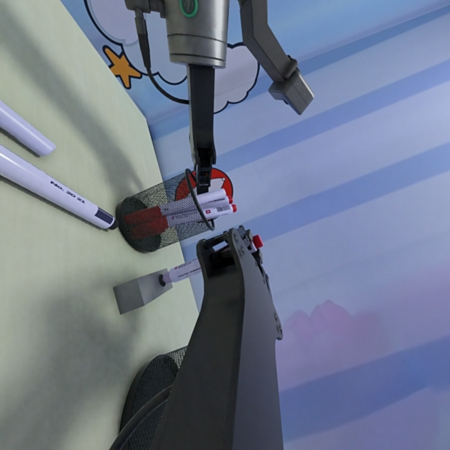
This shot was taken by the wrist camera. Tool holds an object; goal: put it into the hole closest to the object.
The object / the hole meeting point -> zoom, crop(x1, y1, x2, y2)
crop(120, 230, 220, 330)
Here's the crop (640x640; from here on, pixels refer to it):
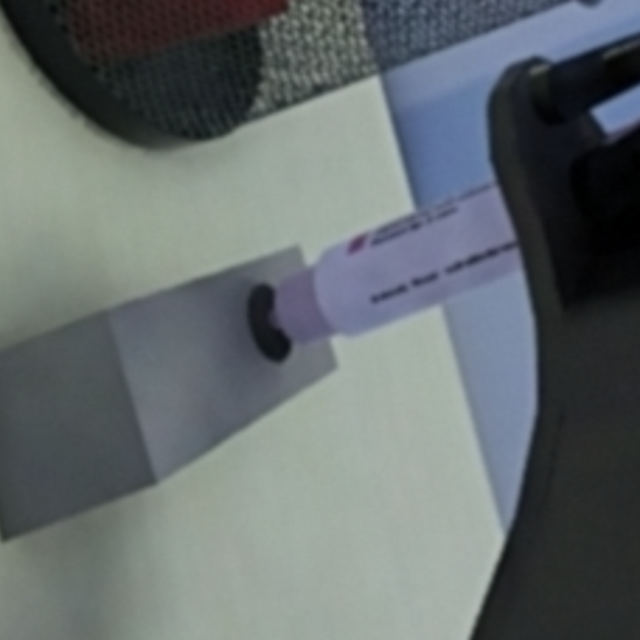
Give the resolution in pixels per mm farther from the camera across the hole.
2.8
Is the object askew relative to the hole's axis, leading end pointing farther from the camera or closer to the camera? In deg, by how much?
farther, 9°
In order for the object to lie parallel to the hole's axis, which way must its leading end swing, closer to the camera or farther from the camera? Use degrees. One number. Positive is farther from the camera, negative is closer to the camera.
-9
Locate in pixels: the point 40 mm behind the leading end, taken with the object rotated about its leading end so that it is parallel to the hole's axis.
[469, 244]
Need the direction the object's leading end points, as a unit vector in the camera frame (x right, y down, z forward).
[-0.89, 0.40, 0.22]
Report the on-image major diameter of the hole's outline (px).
83 px
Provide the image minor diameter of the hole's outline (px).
43 px
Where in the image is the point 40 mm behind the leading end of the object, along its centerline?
[454, 246]
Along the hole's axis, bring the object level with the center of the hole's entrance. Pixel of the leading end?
[265, 323]
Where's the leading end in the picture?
[272, 320]
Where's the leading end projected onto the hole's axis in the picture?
[277, 319]
